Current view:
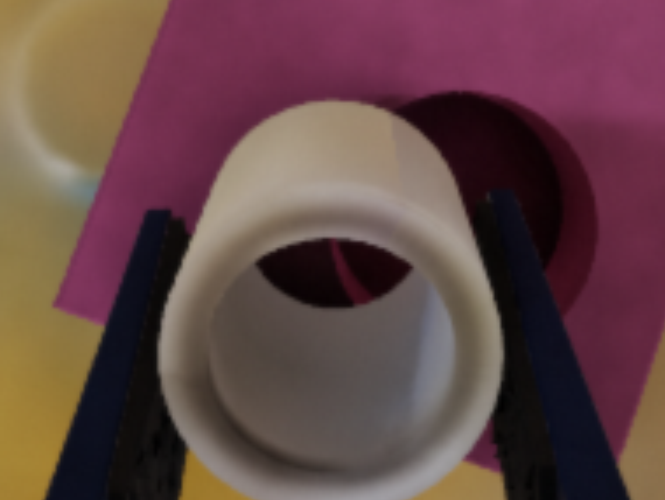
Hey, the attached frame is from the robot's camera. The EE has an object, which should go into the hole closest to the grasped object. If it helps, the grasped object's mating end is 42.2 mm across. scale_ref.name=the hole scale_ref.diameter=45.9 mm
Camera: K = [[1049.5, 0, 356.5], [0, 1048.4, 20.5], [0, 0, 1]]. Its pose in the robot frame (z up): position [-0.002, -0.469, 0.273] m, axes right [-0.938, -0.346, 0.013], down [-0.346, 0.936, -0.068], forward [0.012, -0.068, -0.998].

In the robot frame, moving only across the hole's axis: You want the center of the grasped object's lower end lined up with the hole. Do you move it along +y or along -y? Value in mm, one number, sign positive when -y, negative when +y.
6.6
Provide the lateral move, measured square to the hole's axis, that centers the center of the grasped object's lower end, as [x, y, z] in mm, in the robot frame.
[-21.0, -6.6, 0.0]
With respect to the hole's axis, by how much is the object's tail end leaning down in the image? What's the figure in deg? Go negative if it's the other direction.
13
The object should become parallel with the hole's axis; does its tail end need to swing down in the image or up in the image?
Up
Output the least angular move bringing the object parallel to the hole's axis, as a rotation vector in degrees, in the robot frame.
[12, 4, 0]
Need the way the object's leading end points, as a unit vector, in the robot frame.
[0.08, -0.21, -0.97]
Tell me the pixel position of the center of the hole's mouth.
(463, 225)
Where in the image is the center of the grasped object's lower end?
(335, 222)
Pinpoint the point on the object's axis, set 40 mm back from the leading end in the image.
(332, 331)
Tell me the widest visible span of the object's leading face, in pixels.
253 px
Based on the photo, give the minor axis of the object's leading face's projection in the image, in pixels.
239 px
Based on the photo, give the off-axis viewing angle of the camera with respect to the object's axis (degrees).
20°
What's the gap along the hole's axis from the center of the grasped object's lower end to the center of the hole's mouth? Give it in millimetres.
Unclear when looking along the axis: roughly 0 to 11 mm. A side view would settle it.
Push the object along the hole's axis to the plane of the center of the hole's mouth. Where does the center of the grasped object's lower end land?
(335, 218)
